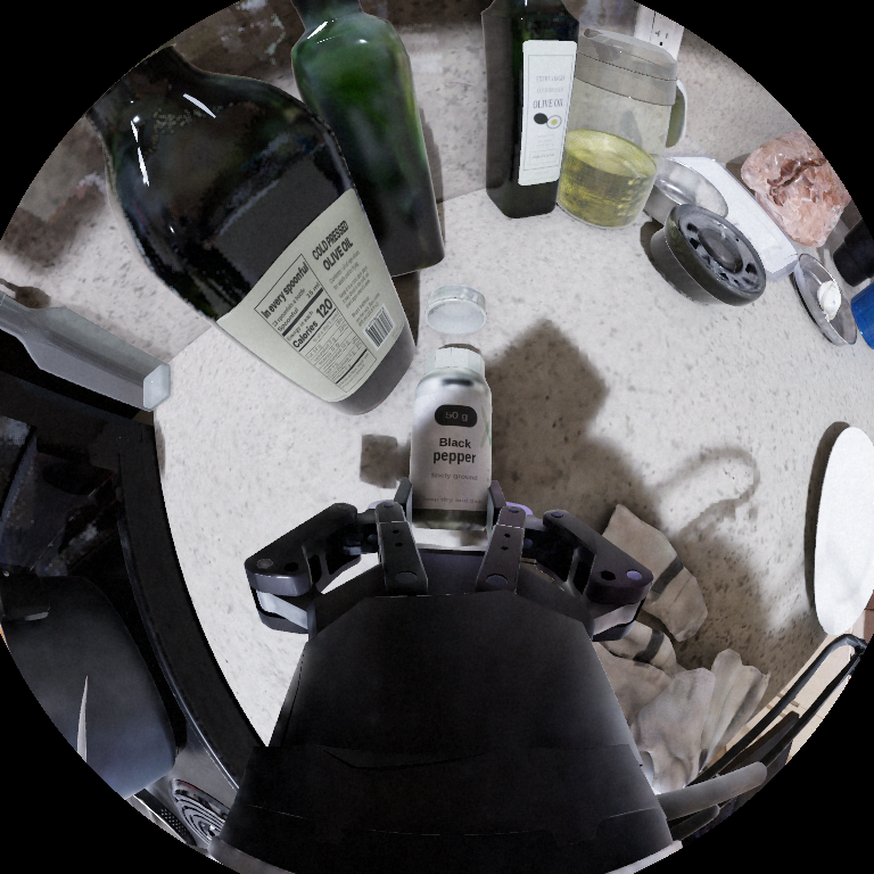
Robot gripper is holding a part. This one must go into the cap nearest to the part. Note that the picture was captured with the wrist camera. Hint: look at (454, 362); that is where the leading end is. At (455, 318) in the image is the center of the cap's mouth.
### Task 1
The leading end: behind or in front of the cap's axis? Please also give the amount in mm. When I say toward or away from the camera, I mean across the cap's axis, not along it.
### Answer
In front, 4.5 mm
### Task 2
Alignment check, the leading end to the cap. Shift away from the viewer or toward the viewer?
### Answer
Away
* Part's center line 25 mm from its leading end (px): (453, 400)
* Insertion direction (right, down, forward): [0.05, -0.97, 0.25]
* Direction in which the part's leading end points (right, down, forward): [0.05, -0.96, 0.26]
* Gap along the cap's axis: 36.6 mm
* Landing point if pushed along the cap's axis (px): (456, 314)
